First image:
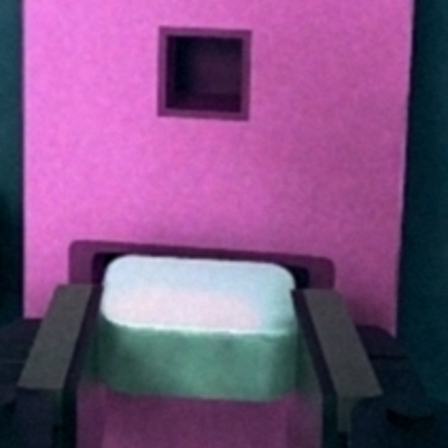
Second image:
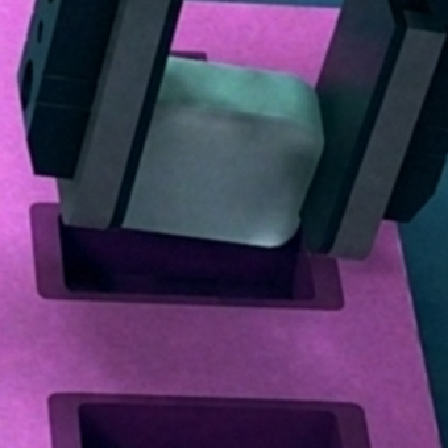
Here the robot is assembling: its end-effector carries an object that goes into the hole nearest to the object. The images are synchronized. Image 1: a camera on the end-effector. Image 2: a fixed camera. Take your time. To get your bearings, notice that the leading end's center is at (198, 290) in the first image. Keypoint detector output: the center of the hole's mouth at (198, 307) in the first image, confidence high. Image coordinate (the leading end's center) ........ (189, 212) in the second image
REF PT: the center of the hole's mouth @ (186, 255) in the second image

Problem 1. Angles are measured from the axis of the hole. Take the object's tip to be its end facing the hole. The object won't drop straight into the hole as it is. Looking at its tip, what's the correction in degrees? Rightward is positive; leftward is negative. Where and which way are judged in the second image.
+5°
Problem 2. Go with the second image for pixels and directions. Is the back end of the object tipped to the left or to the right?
right
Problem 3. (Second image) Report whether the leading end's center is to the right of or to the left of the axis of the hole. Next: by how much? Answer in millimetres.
Left, 0.6 mm
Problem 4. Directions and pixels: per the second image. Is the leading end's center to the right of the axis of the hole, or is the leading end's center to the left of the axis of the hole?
Left
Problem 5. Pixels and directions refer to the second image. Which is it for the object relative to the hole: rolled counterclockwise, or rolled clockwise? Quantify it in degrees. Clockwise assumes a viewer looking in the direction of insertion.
Clockwise, 1 degree
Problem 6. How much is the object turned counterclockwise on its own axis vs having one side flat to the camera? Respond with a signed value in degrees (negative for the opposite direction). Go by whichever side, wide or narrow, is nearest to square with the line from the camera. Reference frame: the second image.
15
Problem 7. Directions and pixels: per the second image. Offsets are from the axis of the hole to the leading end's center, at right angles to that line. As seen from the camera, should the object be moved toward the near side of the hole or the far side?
near
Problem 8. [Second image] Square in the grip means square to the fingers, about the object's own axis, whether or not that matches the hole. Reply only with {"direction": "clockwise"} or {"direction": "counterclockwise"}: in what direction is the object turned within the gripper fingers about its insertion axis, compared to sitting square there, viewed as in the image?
{"direction": "clockwise"}
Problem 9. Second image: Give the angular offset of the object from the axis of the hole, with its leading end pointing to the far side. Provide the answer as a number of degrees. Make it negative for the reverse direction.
-1
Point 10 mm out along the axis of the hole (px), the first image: (190, 338)
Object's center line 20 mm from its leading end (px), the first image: (196, 356)
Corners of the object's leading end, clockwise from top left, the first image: (111, 254), (288, 264), (284, 326), (109, 316)
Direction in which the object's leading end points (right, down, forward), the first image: [0.04, -0.17, 0.98]
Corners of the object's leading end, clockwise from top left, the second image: (90, 175), (281, 201), (288, 249), (94, 223)
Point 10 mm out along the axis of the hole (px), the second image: (196, 197)
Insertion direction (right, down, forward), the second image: [-0.15, 0.73, 0.67]
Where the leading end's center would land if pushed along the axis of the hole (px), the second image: (185, 233)
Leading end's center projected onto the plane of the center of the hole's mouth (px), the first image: (201, 280)
